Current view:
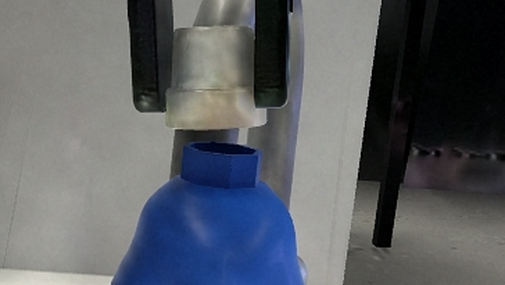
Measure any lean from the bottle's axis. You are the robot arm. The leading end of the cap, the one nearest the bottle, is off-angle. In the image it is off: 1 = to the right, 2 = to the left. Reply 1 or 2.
1
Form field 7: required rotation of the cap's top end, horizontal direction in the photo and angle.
Right, 6.4°
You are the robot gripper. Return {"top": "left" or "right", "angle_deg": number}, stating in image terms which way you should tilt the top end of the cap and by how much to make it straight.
{"top": "right", "angle_deg": 6.4}
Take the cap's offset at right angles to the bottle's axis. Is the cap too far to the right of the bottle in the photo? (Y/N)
N
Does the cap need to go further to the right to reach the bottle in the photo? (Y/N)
Y
